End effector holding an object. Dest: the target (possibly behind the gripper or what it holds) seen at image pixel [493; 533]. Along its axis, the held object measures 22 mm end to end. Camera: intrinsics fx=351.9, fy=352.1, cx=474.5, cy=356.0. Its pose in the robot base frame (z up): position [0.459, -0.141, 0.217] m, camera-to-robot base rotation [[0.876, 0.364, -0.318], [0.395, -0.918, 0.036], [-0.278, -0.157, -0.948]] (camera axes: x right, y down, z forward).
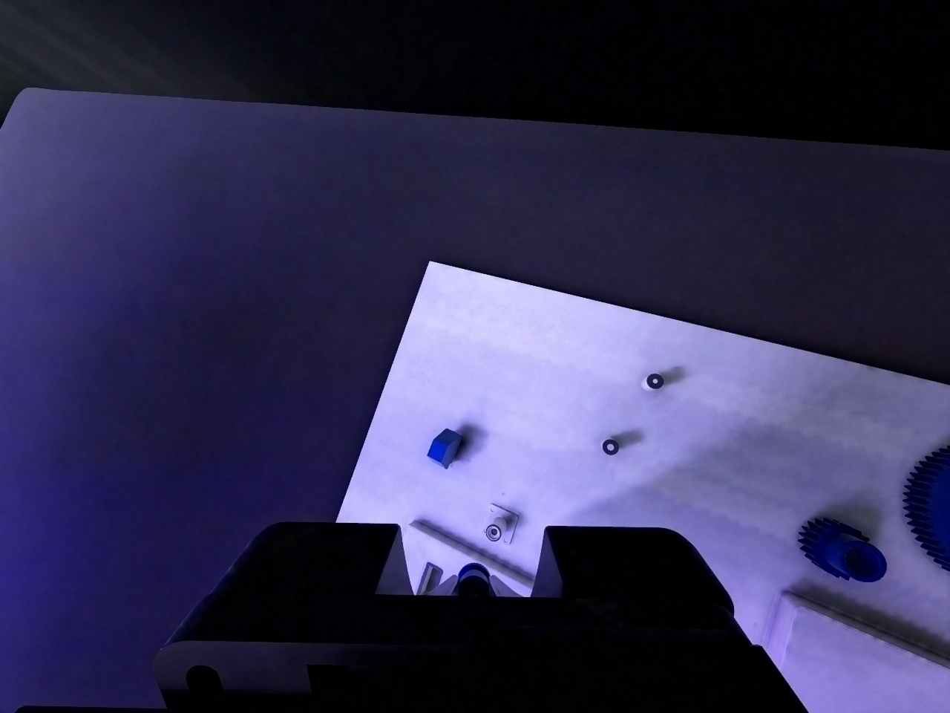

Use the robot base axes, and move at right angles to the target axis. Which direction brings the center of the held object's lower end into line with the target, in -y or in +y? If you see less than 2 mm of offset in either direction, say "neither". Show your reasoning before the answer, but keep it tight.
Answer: Move right ≈ -0.3 mm, along [0.91, 0.41, 0.00]
Move down in the image ≈ -8.1 mm, along [0.41, -0.91, 0.00]
y: -0.3 × 0.41 + -8.1 × -0.91 = 7.2 mm
So: +y

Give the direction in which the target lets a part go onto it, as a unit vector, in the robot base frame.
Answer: [0.00, 0.00, -1.00]

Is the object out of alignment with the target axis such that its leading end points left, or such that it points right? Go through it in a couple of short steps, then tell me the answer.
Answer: Leading end at [474, 581]
10 mm back along its center line: [474, 590]
If it were straight, that would be at [467, 592]
The difference has a component of 6.9 px right
At about 2.43 px/mm, that's 6.9 / 2.43 = 2.8 mm
Its back end leans asin(2.8 / 10) = 16° that way, so its leading end points left
So: left

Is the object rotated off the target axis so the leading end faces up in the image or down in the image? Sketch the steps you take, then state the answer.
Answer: Leading end at [474, 581]
10 mm back along its center line: [474, 590]
If it were straight, that would be at [467, 592]
The difference has a component of 2.1 px up in the image
At about 2.76 px/mm, that's 2.1 / 2.76 = 0.8 mm
Its back end leans asin(0.8 / 10) = 5° that way, so its leading end points down in the image
So: down

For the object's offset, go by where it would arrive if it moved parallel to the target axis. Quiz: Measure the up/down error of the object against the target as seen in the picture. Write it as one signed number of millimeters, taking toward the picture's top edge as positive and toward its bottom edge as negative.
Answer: -8.1 mm

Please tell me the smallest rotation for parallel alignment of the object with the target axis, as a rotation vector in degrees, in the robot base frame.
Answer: [11, -13, 0]

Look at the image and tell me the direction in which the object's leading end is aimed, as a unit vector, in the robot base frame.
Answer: [-0.23, -0.19, -0.96]
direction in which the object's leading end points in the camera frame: [-0.01, 0.24, 0.97]
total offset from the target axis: 8.1 mm
